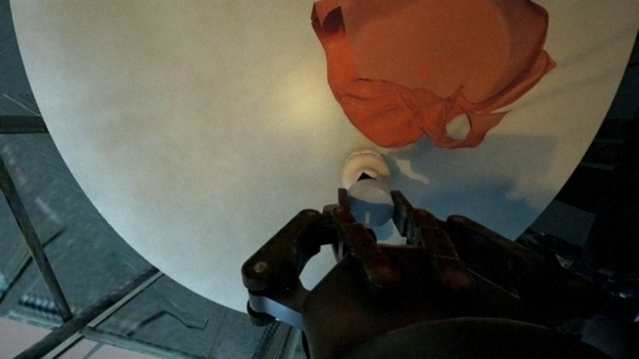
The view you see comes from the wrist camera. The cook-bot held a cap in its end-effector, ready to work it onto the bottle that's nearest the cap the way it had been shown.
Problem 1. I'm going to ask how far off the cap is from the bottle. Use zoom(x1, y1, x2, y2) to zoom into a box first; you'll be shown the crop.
zoom(330, 140, 430, 240)
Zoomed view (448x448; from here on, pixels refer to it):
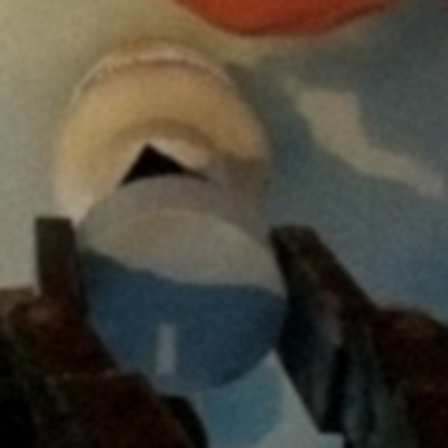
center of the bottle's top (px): (160, 203)
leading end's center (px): (168, 266)
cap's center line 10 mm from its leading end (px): (171, 292)
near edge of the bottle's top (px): (155, 138)
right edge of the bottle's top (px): (230, 197)
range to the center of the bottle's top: 20.8 cm
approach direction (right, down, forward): [0.20, -0.28, 0.94]
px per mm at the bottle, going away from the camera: 4.1

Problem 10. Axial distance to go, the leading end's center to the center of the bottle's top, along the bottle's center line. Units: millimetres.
Unclear at this size: probably 26 to 48 mm. A closer look would settle it.
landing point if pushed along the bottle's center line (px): (162, 212)

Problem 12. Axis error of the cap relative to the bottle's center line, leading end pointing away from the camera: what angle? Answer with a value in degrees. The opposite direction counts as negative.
-8

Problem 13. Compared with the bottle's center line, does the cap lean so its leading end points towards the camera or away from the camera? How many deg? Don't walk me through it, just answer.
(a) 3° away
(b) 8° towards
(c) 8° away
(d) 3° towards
b
